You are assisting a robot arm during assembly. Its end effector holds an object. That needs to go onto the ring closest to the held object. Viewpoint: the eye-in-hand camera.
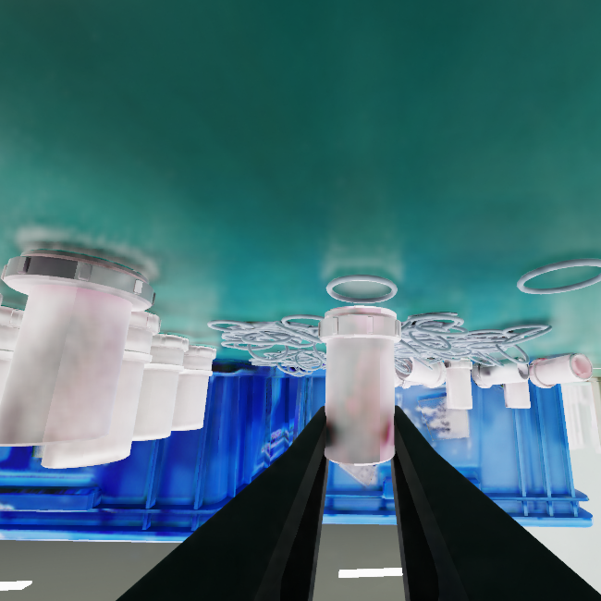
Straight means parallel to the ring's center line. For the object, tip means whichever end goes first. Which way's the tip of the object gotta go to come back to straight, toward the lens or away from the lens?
Away
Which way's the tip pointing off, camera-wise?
Toward the camera.
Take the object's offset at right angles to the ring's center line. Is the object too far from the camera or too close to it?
Too far from the camera, by 9.9 mm.
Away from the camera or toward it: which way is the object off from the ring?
away
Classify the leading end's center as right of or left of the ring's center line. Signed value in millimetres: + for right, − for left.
-0.3
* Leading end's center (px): (360, 313)
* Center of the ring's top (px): (361, 292)
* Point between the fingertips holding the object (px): (360, 417)
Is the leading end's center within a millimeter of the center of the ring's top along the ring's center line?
No
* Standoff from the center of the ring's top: 4.6 mm
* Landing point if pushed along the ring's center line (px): (360, 301)
